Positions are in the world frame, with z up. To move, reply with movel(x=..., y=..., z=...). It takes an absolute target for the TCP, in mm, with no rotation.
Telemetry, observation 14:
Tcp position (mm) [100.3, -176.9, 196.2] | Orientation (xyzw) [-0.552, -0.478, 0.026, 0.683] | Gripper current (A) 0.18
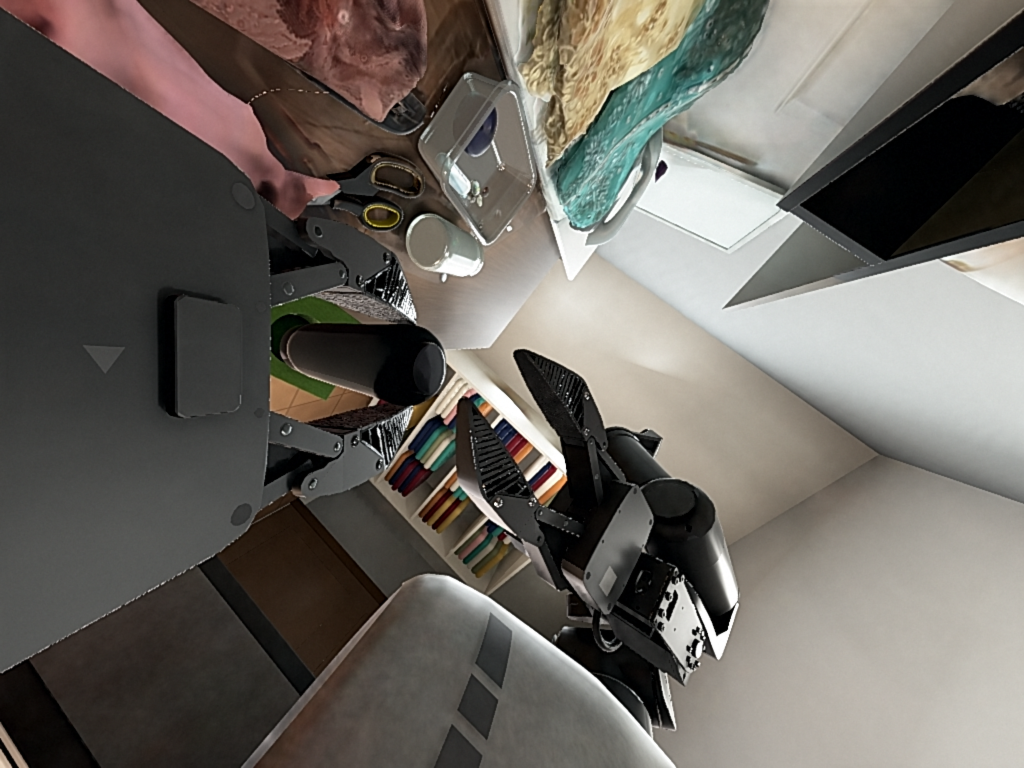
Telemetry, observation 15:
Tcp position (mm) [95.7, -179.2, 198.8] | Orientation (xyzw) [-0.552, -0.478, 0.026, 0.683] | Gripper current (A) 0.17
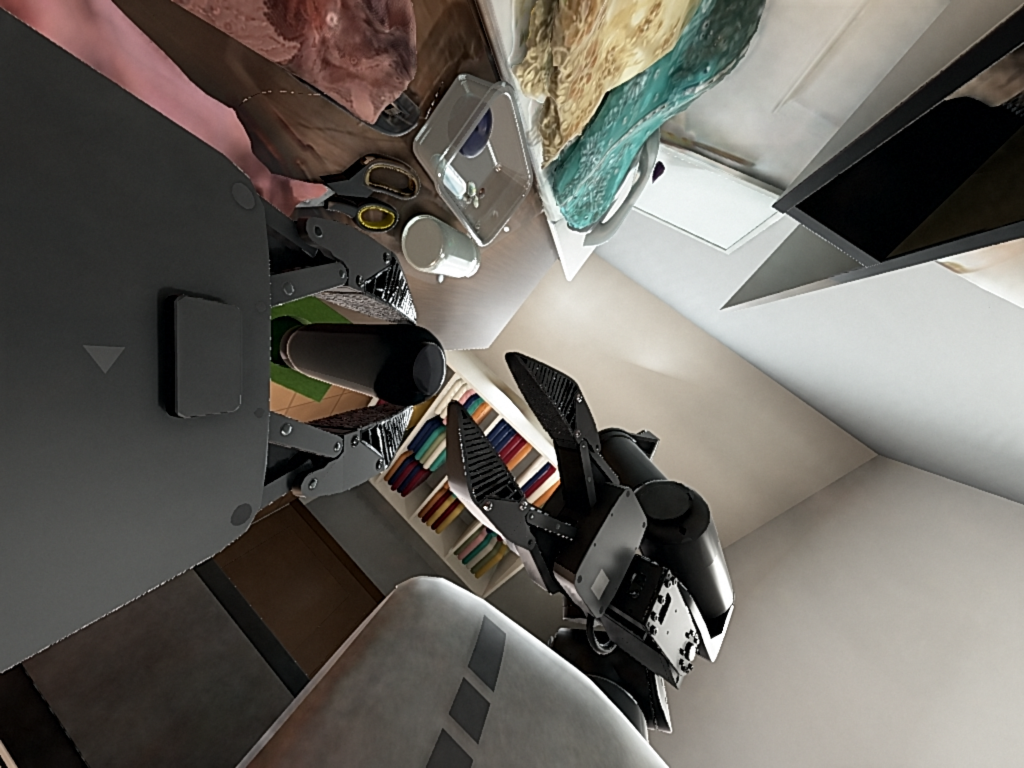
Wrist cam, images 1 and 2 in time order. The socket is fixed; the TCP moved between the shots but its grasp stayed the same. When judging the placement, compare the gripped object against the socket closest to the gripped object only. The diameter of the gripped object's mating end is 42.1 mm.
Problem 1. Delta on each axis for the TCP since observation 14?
[-4.6, -2.3, 2.6]
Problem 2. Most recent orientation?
[-0.552, -0.478, 0.026, 0.683]
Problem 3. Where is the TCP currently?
[95.7, -179.2, 198.8]
